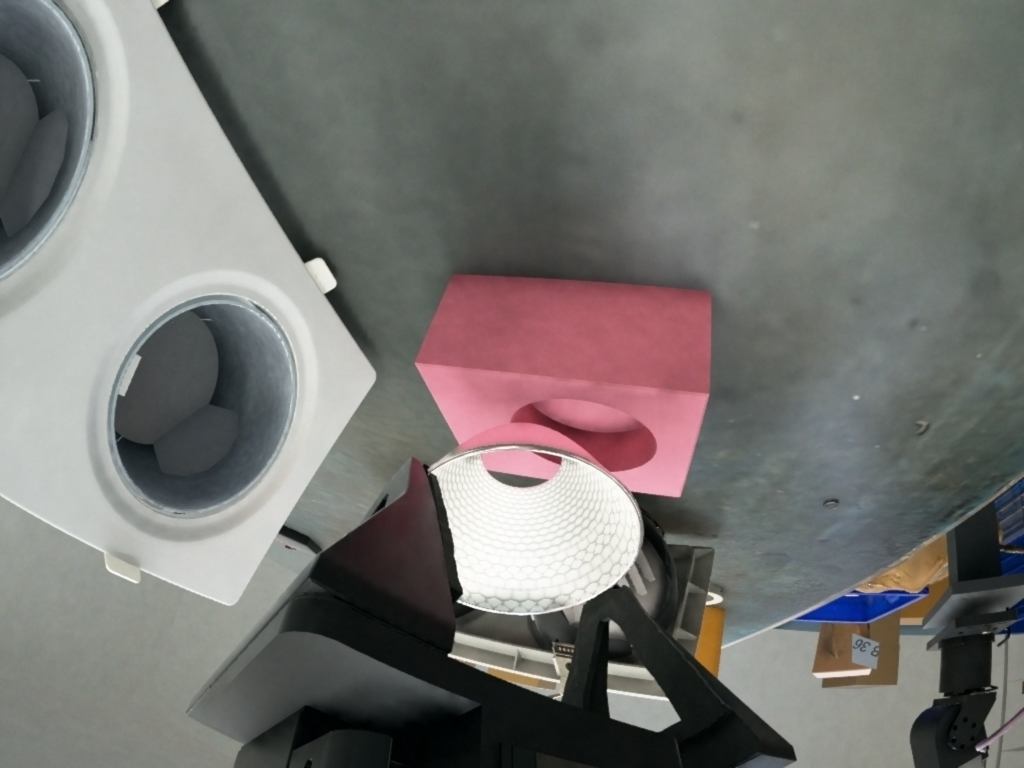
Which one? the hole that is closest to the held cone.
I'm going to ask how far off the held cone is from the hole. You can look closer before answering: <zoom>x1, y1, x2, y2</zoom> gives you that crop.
<zoom>370, 280, 800, 710</zoom>
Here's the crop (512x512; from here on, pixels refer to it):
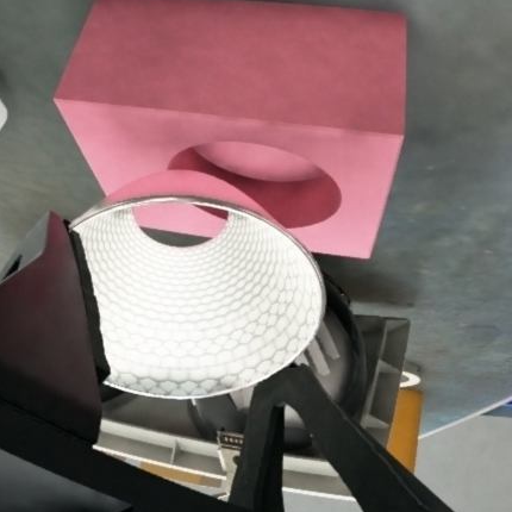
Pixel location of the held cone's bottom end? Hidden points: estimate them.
(180, 211)
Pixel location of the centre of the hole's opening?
(253, 190)
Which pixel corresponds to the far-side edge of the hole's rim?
(241, 224)
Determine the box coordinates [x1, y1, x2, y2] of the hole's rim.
[167, 141, 341, 228]
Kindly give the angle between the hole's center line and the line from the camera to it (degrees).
63 deg
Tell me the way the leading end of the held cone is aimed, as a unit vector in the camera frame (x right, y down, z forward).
[0.04, -0.51, 0.86]
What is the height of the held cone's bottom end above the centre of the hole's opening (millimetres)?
12.4 mm
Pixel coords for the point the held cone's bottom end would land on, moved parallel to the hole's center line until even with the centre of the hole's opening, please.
(190, 175)
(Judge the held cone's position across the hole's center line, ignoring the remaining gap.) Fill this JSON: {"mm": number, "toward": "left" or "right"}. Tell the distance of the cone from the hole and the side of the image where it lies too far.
{"mm": 19.6, "toward": "left"}
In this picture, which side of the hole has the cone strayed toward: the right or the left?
It has strayed toward the left.
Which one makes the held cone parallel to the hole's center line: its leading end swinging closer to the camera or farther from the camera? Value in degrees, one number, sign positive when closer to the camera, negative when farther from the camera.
28
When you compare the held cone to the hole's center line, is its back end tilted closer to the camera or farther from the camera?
closer
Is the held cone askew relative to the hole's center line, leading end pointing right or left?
left
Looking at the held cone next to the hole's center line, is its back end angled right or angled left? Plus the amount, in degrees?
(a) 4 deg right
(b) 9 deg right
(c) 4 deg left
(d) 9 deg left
b
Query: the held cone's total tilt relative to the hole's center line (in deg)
30 deg
